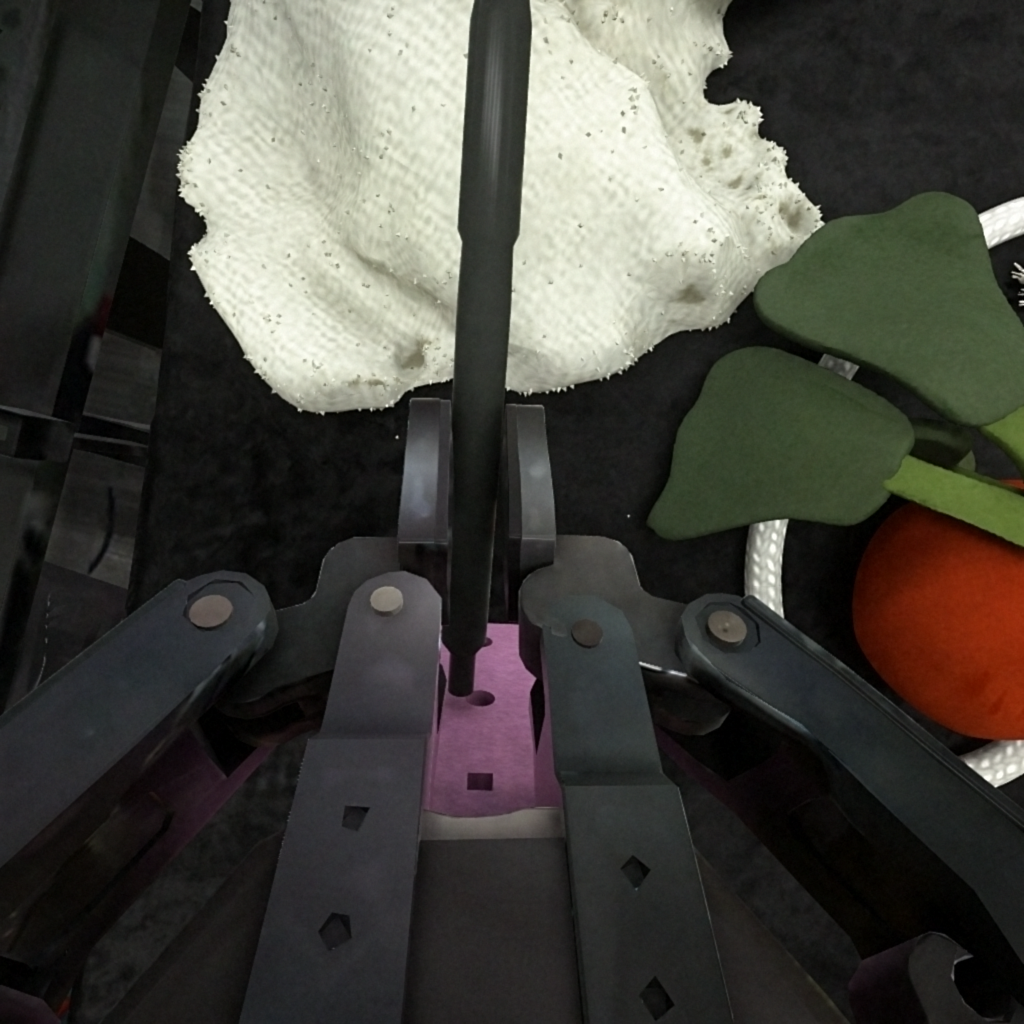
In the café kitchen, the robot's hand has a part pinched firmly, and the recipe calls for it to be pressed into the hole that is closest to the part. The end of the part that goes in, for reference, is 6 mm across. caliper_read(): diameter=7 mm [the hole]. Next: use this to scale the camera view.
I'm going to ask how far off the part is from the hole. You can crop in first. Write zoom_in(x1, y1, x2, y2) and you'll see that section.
zoom_in(300, 550, 540, 790)
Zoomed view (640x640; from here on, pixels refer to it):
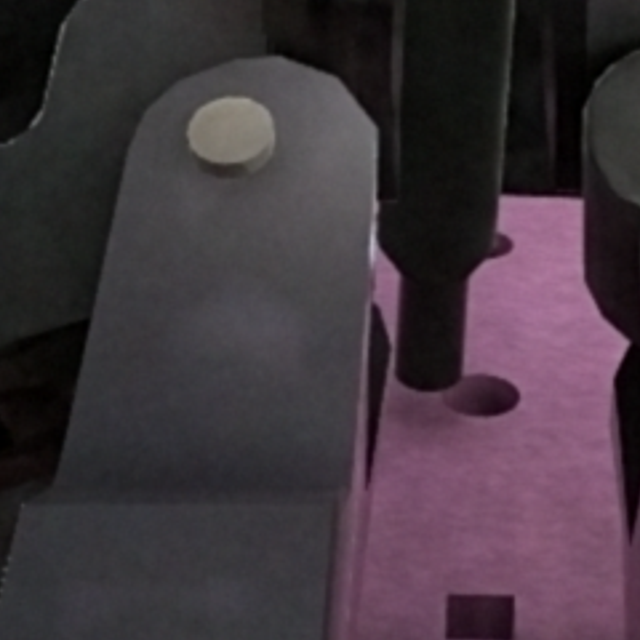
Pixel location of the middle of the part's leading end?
(428, 370)
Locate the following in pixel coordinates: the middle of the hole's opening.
(480, 395)
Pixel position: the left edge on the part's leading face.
(393, 368)
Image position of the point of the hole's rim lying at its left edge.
(440, 393)
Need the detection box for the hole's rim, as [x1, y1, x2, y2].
[440, 374, 520, 417]
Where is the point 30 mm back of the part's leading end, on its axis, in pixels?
(447, 54)
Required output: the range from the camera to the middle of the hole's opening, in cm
15.6 cm
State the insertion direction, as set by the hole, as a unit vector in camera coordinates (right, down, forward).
[-0.07, 0.96, 0.26]
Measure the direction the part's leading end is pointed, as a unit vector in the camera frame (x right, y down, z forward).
[-0.08, 0.93, 0.35]
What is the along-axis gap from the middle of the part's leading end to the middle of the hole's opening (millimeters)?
4.1 mm
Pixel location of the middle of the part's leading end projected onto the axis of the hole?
(483, 353)
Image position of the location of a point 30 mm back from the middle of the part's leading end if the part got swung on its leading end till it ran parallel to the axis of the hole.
(445, 40)
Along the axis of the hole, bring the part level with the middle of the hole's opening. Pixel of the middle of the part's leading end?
(426, 413)
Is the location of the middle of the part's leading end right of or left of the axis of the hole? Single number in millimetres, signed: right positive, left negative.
-4.7
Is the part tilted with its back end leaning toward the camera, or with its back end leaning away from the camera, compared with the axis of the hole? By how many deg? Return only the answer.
Toward, 5 degrees
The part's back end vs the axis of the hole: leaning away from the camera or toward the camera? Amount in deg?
Toward, 5 degrees
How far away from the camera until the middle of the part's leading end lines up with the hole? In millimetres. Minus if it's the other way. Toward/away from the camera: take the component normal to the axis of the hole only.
3.2
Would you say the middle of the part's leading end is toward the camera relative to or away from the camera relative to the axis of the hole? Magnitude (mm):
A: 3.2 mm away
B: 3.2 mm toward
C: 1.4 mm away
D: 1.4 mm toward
B
